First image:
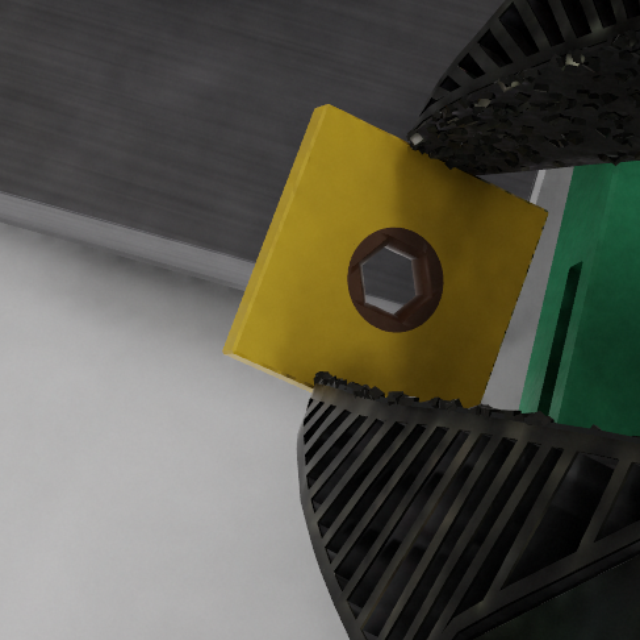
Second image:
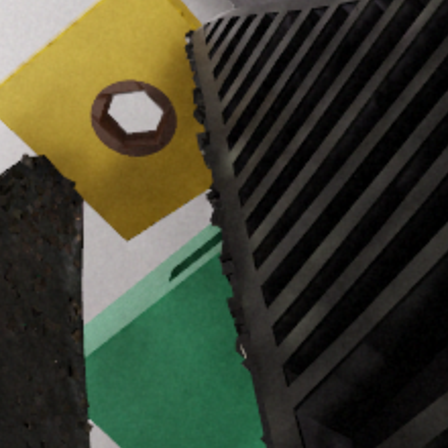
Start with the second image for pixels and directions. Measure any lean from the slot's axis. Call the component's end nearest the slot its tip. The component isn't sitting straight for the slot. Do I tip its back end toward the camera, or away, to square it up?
Away
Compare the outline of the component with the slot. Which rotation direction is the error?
Clockwise
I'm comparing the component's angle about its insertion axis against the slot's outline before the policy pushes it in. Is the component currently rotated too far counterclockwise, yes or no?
No.
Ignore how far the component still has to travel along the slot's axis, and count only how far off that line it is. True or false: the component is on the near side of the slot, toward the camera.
True
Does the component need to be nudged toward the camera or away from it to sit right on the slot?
Away from it
